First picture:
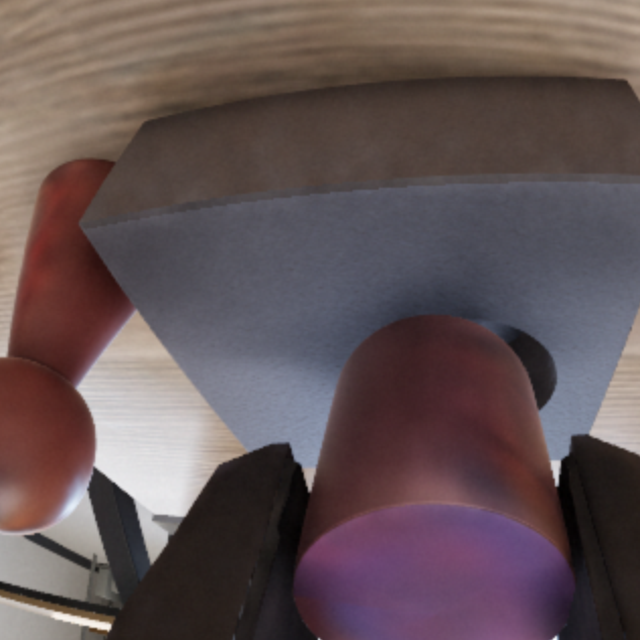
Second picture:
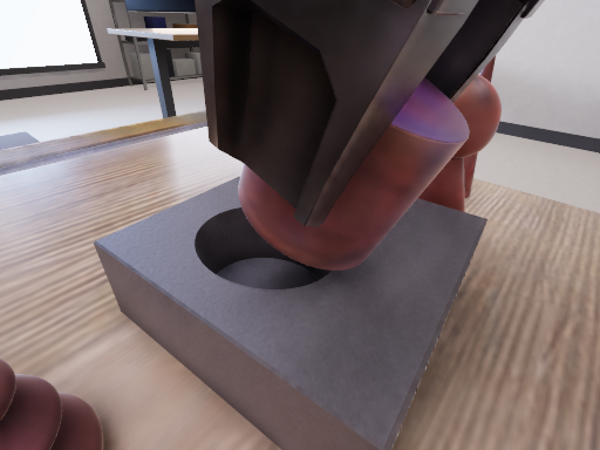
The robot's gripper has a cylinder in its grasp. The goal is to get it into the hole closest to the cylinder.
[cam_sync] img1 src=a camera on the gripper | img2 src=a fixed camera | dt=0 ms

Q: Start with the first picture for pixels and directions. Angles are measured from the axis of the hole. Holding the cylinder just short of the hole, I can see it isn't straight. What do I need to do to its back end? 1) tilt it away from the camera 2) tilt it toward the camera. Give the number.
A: 1

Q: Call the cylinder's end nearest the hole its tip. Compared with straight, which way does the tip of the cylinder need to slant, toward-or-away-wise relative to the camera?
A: Toward the camera

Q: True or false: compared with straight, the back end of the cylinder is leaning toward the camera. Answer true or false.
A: true

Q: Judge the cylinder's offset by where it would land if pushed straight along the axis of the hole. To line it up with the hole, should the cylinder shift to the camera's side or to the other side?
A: the other side

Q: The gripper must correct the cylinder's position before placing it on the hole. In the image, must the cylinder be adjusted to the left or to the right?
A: To the right

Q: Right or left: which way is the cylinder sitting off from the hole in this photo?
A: left
